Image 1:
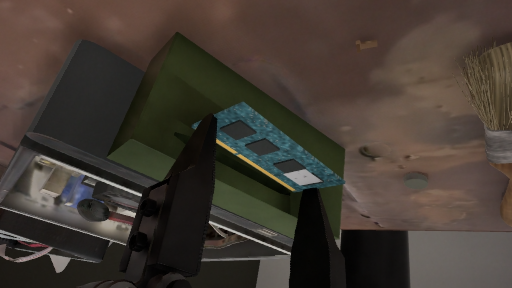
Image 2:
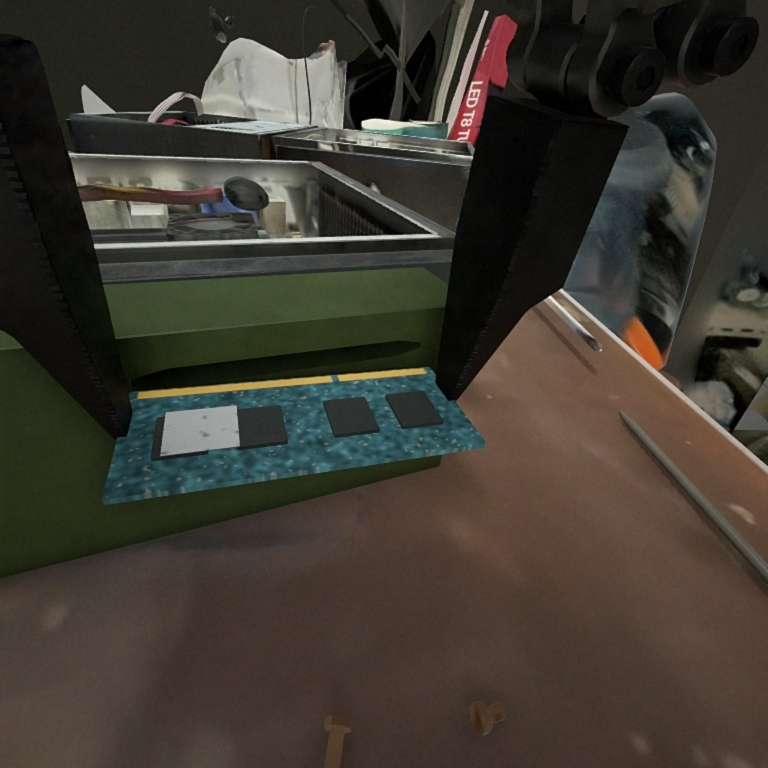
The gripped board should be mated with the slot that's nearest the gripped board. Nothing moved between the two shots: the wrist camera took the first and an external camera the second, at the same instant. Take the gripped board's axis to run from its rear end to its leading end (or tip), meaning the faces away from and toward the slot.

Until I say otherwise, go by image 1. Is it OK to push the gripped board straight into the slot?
No. Tilt the gripped board's rear end 4 degrees up in the image and 5 degrees closer to the camera, pivoting on its leading end. Move the gripped board 2.0 mm closer to the camera. Then slide it straight in.
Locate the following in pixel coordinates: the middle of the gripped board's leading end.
(249,162)
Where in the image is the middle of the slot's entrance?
(238,167)
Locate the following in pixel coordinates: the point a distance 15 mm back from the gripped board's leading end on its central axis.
(273,156)
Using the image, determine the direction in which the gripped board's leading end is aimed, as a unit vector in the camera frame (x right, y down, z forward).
[-0.72, 0.23, 0.66]
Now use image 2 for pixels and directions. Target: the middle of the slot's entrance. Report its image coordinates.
(293,361)
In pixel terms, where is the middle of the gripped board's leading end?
(294,380)
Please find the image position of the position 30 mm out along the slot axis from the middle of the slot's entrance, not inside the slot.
(334,438)
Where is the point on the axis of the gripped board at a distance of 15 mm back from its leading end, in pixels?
(305,419)
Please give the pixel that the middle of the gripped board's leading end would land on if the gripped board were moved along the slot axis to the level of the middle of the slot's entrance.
(288,367)
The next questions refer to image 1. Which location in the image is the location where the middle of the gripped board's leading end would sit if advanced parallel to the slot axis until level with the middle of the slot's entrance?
(241,165)
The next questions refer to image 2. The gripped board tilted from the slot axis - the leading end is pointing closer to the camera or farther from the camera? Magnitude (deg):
2 degrees farther
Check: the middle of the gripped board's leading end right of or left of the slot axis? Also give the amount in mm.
1.8 mm left
